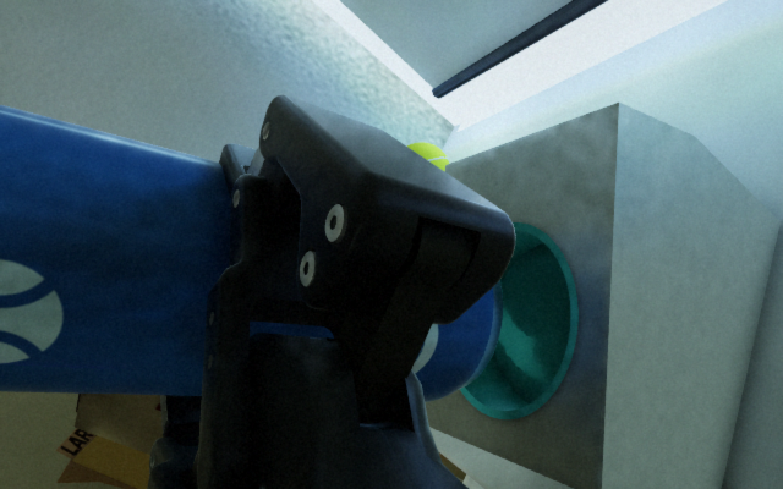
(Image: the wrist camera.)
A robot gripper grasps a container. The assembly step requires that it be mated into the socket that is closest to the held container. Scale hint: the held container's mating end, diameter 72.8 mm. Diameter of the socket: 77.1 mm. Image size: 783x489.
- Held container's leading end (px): x=451, y=312
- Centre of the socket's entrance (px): x=500, y=317
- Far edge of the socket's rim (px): x=448, y=311
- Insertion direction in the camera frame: [0.87, 0.16, 0.47]
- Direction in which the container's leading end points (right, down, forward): [0.84, 0.18, 0.52]
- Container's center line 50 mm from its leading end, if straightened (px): x=342, y=299
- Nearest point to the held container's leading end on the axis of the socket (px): x=456, y=312
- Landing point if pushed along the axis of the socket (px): x=494, y=318

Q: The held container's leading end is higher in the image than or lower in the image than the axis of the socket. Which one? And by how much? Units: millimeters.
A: Lower, 1 mm

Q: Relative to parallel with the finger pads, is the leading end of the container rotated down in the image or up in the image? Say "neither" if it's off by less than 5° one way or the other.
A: neither

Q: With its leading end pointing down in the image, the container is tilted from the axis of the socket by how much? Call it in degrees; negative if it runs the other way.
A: +1

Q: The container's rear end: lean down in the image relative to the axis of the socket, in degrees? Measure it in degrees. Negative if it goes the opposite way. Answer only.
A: -1

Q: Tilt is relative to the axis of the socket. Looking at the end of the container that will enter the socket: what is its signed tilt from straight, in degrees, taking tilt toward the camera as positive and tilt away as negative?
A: -3°

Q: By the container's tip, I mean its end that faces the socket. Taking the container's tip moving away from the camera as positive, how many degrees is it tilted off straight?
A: 3°

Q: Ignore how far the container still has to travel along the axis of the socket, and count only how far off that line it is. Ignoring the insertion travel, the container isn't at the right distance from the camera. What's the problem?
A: It's too far from the camera.

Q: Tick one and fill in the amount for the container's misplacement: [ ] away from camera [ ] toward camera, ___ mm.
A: Away from camera, 4 mm
